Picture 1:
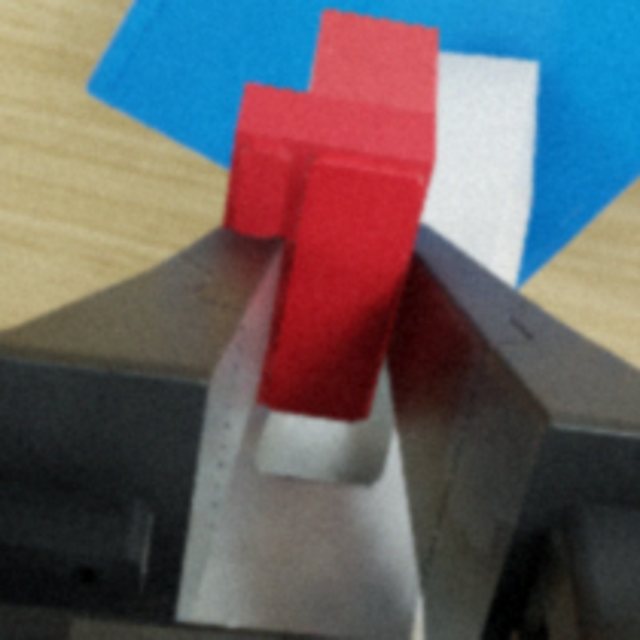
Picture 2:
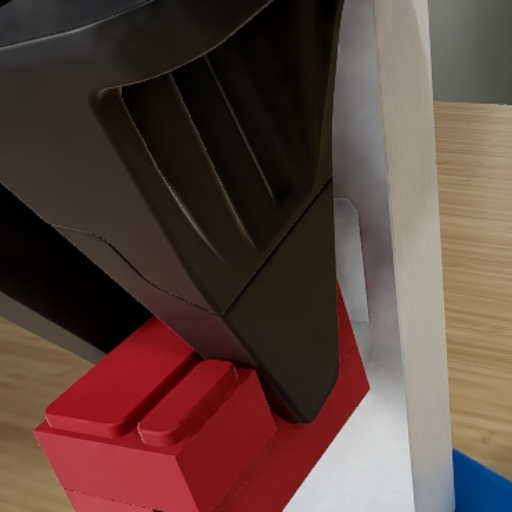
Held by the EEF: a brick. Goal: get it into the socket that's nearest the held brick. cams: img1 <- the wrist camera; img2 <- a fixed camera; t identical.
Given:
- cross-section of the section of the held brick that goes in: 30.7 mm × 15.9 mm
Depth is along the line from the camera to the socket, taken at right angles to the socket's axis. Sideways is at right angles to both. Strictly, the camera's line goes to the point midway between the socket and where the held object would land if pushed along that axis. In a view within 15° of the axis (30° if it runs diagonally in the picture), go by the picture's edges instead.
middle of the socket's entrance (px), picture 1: [341, 390]
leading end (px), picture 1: [320, 343]
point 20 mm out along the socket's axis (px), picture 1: [334, 297]
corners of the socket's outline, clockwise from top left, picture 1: [307, 305], [423, 319], [379, 488], [249, 469]
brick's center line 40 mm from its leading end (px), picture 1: [365, 133]
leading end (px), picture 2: [308, 311]
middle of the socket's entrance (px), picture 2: [314, 281]
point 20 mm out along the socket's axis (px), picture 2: [275, 345]
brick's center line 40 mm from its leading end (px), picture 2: [157, 477]
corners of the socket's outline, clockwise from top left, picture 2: [251, 194], [356, 198], [373, 362], [278, 353]
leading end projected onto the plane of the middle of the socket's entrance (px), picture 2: [327, 280]
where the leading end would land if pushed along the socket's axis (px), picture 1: [324, 390]
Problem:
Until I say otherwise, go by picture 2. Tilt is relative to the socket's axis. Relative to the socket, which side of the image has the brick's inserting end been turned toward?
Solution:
Right
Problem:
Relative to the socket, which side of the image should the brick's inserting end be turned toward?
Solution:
Left
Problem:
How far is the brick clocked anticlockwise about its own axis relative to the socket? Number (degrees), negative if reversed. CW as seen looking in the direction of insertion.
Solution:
9
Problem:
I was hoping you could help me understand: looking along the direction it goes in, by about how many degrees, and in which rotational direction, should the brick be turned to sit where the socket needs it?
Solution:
9° clockwise
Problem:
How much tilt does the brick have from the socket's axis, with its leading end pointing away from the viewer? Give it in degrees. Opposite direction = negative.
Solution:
-8
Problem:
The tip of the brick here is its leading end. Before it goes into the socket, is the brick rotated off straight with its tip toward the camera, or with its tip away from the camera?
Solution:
It's rotated with its tip toward the camera.
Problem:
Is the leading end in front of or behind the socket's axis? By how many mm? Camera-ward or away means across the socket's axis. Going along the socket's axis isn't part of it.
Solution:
in front, 1.8 mm
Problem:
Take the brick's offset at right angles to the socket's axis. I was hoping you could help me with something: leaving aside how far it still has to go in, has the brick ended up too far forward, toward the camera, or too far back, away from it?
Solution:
forward
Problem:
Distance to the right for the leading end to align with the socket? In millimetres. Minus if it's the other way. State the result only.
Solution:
-1.9
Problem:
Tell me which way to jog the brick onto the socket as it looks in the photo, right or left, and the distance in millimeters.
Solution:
Left, 1.9 millimeters
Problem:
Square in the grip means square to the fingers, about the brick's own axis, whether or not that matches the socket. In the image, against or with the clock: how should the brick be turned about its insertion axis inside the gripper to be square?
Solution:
against the clock
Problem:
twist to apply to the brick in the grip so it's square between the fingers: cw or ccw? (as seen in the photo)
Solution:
ccw
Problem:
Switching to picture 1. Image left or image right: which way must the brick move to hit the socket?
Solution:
Image right
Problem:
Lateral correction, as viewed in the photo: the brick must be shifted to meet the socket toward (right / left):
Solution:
Right
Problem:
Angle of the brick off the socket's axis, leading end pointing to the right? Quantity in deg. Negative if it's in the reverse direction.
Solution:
-12
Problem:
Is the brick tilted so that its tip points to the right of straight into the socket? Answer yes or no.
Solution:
no
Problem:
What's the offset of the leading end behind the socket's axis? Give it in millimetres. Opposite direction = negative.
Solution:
0.3
